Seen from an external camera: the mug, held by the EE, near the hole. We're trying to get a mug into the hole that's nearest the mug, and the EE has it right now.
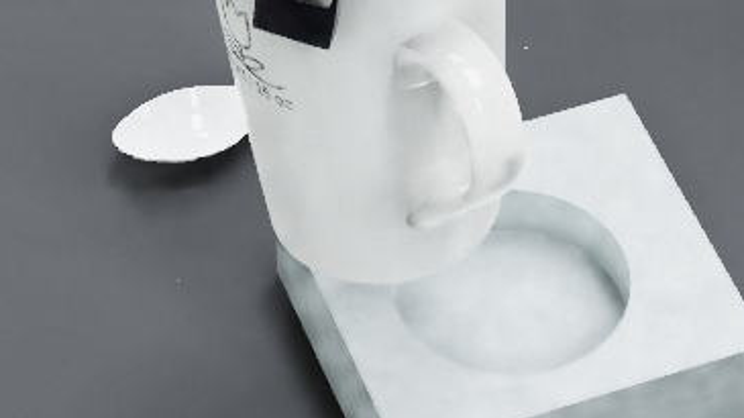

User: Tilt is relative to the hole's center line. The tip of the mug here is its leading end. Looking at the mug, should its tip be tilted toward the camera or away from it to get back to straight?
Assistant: away
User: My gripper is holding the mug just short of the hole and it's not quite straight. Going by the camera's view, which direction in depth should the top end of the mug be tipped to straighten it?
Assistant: Toward the camera
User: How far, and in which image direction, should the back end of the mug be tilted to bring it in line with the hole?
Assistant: 4° to the right
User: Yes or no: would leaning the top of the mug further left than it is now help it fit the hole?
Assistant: no
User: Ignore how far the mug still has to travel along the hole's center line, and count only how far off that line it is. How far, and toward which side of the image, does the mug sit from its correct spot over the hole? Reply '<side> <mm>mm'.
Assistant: left 38.2mm
